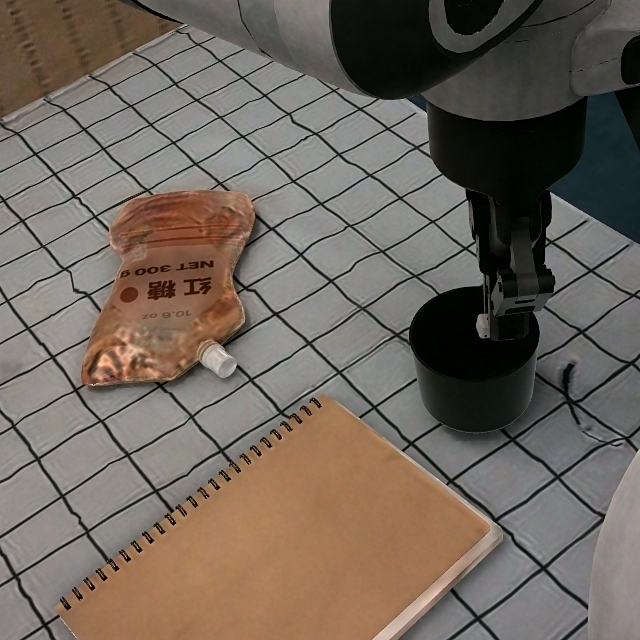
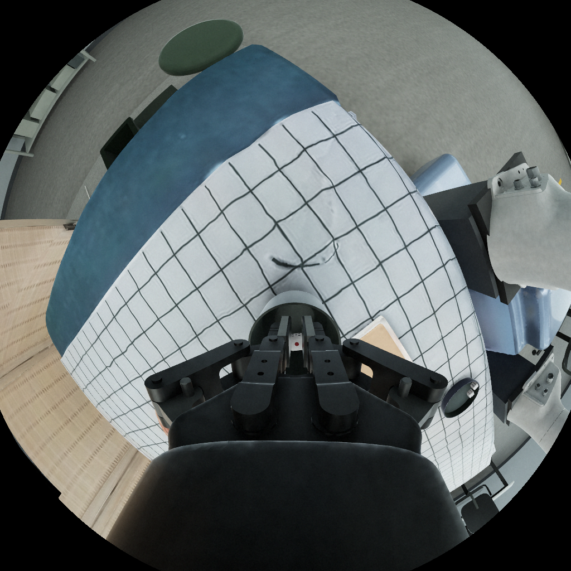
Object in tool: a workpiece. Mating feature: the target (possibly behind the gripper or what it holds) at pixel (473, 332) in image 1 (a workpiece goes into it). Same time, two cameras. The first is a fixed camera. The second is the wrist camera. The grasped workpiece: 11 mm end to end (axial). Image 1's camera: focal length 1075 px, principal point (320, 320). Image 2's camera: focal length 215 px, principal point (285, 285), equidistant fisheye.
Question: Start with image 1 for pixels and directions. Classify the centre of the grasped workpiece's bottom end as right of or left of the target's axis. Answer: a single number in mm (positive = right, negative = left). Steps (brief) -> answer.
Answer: Leading end at (486, 332), target at (473, 332)
Gap along the axis ≈ 0.7 mm
Pushed straight in, it lands at (486, 333)
Its miss has a component of 12.9 px right
Scale that way ≈ 1.74 px/mm
Offset = 12.9 / 1.74 = 7.4 mm
Answer: 7.4
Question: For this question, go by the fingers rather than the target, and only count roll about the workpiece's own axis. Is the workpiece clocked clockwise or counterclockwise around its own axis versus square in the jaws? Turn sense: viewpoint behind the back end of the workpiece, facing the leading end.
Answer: counterclockwise
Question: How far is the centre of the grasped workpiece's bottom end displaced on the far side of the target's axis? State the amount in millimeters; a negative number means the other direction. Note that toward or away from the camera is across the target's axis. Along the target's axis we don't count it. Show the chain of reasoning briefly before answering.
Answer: Image 1: leading end at (486, 332), target at (473, 332)
Image 2: leading end at (296, 339), target at (294, 347)
Let g be the gap along the axis, d the offset away from image 1's camera, and s the offset to the right in image 1
s ≈ 7.4 mm
In image 1 it looks -0.3 mm out along the axis: 0.67 g + 0.74 d - 0.01 s = -0.3
In image 2 it looks 1.9 mm across the axis (right is positive): -0.99 d + 0.12 s = 1.9
Solving: g = 0.8 mm, d = -1.0 mm
Answer: -1.0
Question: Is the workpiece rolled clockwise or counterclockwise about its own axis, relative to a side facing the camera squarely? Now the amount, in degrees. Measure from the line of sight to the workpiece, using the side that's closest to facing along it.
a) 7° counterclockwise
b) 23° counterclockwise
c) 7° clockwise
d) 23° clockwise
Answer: b
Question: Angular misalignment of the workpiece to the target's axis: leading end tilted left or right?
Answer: left
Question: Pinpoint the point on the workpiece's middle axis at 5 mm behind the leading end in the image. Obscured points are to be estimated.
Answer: (487, 326)
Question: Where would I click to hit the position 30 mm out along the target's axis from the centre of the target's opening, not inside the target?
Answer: (472, 296)
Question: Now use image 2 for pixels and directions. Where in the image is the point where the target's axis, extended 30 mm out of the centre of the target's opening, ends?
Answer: (294, 368)
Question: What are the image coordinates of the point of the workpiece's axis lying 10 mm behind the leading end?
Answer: (296, 343)
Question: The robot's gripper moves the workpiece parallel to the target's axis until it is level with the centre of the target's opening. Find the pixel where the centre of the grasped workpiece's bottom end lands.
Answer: (296, 339)
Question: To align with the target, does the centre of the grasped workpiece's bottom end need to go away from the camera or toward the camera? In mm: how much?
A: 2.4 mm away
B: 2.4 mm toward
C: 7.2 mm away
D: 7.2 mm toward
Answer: C
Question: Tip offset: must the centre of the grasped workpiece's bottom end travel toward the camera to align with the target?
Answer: no
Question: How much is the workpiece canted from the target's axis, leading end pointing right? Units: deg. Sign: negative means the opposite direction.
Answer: 1
